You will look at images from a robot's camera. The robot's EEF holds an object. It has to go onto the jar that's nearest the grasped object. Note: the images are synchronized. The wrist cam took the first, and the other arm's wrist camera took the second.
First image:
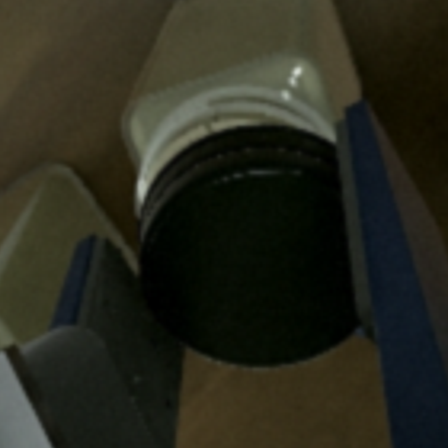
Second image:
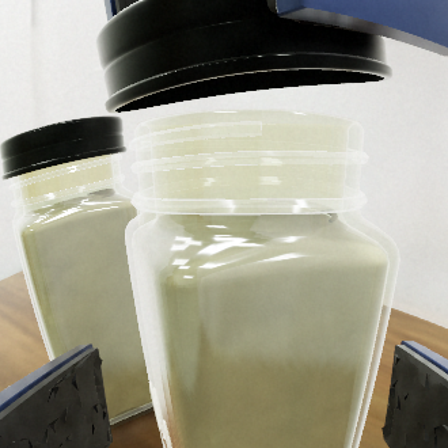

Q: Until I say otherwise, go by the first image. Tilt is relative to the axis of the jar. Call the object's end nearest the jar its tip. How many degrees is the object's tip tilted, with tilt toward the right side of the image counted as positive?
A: -5°

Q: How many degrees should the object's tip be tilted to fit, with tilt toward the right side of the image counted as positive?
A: 5°

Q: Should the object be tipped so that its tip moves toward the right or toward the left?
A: Its tip should move toward the right.

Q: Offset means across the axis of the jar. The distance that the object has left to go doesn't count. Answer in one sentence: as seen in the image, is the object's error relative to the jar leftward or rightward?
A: Its error is rightward.

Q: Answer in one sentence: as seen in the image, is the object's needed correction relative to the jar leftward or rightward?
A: Its needed correction is leftward.

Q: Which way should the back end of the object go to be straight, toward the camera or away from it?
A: Toward the camera, by 7°.
